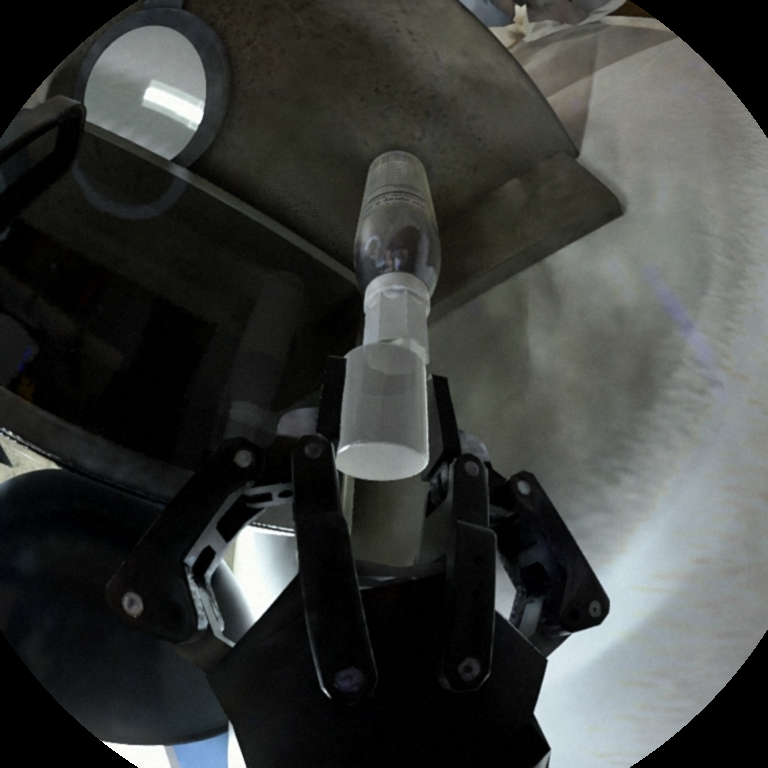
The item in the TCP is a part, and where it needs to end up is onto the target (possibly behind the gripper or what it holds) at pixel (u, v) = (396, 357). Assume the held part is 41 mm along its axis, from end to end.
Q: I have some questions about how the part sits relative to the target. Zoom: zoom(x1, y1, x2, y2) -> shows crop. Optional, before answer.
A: zoom(280, 320, 510, 550)
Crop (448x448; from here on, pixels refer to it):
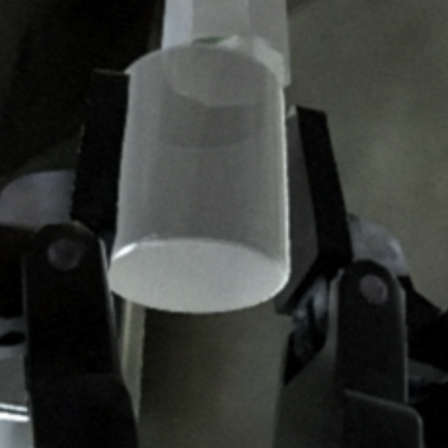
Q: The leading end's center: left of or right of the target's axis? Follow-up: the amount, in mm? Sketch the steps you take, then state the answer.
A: Leading end at (199, 103), target at (226, 72)
Gap along the axis ≈ 9.2 mm
Pushed straight on, it lands at (200, 68)
Its miss has a component of 26.4 px left
Scale that way ≈ 4.5 px/mm
Offset = 26.4 / 4.5 = 5.9 mm
=> 5.9 mm left
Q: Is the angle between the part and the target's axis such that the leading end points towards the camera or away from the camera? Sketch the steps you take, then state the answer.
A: Leading end at (199, 103)
30 mm back along its center line: (196, 228)
If it were straight, that would be at (194, 235)
The difference has a component of 6.5 px towards the camera
At about 1.9 px/mm, that's 6.5 / 1.9 = 3.4 mm
Its back end leans asin(3.4 / 30) = 7° that way, so its leading end points away from the camera
=> away
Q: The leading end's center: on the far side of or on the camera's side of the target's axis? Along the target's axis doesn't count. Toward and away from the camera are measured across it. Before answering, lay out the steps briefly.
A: Leading end at (199, 103), target at (226, 72)
Gap along the axis ≈ 9.2 mm
Pushed straight on, it lands at (200, 68)
Its miss has a component of 3.3 px towards the camera
Scale that way ≈ 2.65 px/mm
Offset = 3.3 / 2.65 = 1.2 mm
=> camera's side
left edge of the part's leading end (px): (116, 102)
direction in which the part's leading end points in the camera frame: [0.02, -0.79, 0.61]
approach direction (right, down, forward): [0.03, -0.86, 0.52]
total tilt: 7°
